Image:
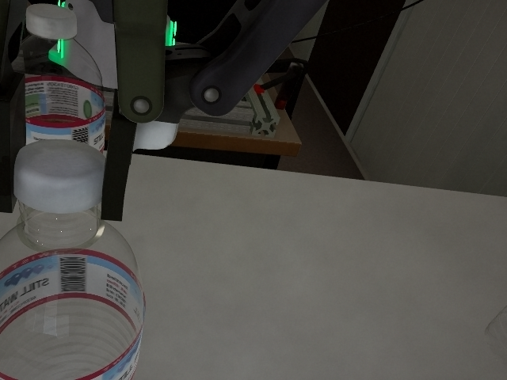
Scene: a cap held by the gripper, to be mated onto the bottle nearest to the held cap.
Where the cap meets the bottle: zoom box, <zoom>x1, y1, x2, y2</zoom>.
<zoom>0, 110, 170, 280</zoom>
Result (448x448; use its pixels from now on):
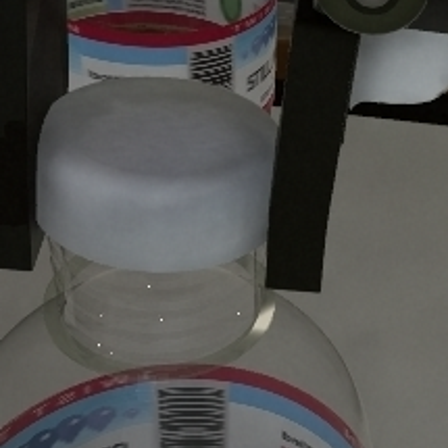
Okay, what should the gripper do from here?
Tilt the cap's upper end 3° left and 6° to the near side, pivoting on its bottom. Shift the cap 2.2 mm to the near side. Then guide it straight on.
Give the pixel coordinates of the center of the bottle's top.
[162, 240]
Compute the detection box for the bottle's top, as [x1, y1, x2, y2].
[61, 184, 256, 303]
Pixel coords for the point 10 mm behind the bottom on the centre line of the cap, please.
[165, 137]
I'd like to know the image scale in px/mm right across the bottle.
8.7
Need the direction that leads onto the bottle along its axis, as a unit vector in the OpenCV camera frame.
[-0.25, 0.76, 0.59]
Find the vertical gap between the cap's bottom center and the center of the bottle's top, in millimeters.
3.8 mm
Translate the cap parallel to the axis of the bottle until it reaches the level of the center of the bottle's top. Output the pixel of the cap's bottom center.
[163, 229]
